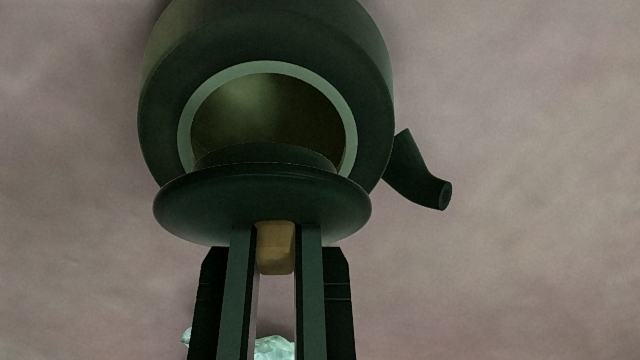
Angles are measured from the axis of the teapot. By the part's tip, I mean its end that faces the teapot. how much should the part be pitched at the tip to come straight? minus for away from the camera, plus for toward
-32°
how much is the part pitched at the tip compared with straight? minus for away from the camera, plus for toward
+32°
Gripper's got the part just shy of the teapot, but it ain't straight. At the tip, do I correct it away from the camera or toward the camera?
Away
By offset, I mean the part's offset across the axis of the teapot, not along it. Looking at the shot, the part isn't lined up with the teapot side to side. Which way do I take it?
Right
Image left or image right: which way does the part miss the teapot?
Image left
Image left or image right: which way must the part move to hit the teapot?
Image right
